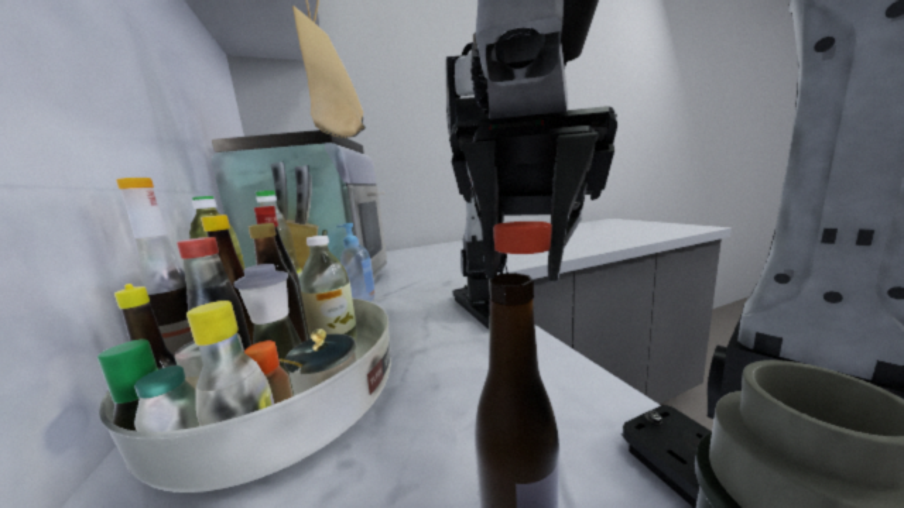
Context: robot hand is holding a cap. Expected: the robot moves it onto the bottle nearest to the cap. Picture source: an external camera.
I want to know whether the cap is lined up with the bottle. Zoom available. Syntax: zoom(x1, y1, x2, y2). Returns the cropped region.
zoom(430, 180, 580, 330)
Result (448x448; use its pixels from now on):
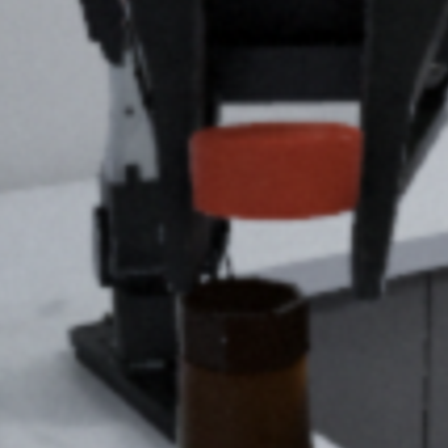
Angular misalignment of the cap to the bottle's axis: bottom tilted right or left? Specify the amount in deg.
Left, 1 degree
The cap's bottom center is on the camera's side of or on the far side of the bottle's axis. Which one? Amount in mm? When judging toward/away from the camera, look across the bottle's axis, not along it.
Hard to tell from this view: somewhere between 4.0 mm to the camera's side and 7.0 mm to the far side. I'd look again from closer, or from another side.
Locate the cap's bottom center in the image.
(274, 205)
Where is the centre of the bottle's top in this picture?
(240, 295)
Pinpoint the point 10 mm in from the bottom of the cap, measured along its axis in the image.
(273, 151)
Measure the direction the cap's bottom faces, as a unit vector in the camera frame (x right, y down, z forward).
[0.06, 0.98, 0.19]
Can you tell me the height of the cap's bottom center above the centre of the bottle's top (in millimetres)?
17.2 mm
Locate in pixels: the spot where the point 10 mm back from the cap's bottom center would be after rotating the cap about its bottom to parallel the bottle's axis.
(272, 151)
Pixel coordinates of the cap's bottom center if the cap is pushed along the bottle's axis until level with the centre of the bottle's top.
(276, 295)
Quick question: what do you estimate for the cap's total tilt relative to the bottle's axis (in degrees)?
2 degrees
